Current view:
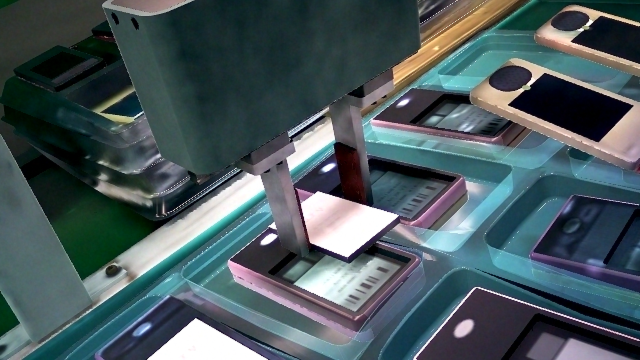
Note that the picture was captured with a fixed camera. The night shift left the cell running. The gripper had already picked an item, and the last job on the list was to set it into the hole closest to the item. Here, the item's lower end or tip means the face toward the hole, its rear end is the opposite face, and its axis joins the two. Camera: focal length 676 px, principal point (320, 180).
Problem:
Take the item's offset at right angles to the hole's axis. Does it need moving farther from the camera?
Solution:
No.
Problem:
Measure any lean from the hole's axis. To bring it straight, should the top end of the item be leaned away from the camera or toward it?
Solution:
Lean it 2 degrees toward the camera.
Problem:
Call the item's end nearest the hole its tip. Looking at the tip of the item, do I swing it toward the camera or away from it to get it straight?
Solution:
Away
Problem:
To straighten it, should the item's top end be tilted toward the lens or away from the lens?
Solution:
Toward the lens, 2 degrees.
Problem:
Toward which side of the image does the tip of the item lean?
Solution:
Left
